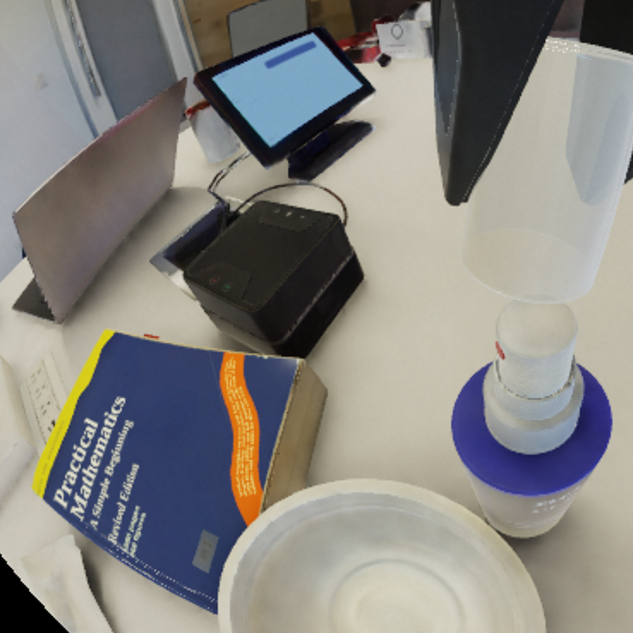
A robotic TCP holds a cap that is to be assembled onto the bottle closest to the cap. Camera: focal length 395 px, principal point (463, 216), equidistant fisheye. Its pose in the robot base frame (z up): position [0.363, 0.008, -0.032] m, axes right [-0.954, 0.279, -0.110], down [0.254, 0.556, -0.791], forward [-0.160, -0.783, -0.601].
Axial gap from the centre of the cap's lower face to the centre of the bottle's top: 23 mm
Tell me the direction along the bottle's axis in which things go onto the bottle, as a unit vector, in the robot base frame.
[0.00, 0.00, -1.00]
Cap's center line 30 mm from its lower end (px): (567, 71)
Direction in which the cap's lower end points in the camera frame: [-0.12, 0.89, 0.43]
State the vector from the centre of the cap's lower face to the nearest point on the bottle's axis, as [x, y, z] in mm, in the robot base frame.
[-3.5, -3.2, 0.0]
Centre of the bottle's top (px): (536, 323)
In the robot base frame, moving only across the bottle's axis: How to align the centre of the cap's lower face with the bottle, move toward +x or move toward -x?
-x
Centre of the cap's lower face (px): (528, 261)
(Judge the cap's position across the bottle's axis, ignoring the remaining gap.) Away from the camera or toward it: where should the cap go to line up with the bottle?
Away from it
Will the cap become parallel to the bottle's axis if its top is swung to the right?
No
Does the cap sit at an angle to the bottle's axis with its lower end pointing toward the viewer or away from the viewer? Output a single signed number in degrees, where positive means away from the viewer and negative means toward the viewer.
-13.3
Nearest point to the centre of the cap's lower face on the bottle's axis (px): (539, 243)
